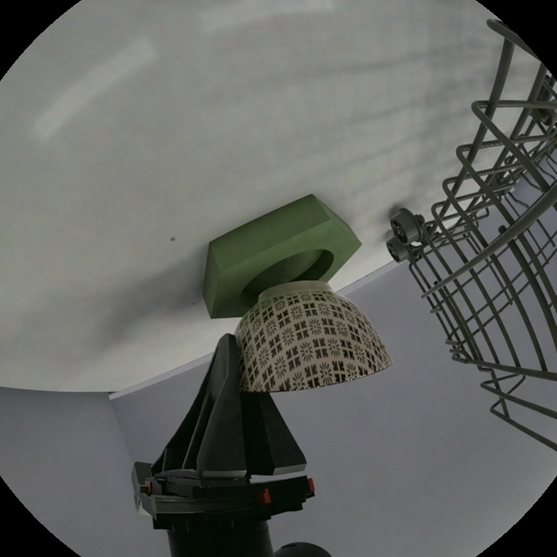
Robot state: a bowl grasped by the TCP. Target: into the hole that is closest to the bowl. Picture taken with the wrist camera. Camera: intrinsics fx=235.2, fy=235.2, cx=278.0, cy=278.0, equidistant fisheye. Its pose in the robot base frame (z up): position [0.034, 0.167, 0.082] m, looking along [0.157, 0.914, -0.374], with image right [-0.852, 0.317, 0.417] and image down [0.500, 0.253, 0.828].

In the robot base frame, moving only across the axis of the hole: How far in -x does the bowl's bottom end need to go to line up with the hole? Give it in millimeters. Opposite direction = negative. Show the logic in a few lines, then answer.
Move right ≈ -0.7 mm, along [-0.99, 0.13, 0.00]
Move away from the camera ≈ 0.0 mm, along [0.13, 0.99, 0.00]
x: -0.7 × -0.99 + 0.0 × 0.13 = 0.7 mm
So: -0.7
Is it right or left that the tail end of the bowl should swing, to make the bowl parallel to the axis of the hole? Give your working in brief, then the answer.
Leading end at [294, 292]
50 mm back along its center line: [304, 361]
If it were straight, that would be at [326, 354]
The difference has a component of 22.8 px left
At about 1.46 px/mm, that's 22.8 / 1.46 = 15.6 mm
Its tail end leans asin(15.6 / 50) = 18° that way, so its leading end points right
So: Right
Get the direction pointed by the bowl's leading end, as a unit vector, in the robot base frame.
[-0.31, 0.02, -0.95]
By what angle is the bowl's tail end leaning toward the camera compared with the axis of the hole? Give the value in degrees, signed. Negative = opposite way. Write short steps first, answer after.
If it were straight, the bowl would be seen about 73° from end-on
It's seen about 75° from end-on
Its tail end leans 75 - 73 = 2° away from the camera, so its leading end points toward the camera
So: -2
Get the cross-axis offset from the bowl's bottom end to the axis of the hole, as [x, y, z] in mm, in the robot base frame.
[0.7, -0.1, 0.0]
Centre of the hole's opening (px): [288, 281]
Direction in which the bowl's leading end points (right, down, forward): [-0.12, -0.94, 0.33]
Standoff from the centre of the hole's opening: 9.6 mm
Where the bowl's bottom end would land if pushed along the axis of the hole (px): [289, 281]
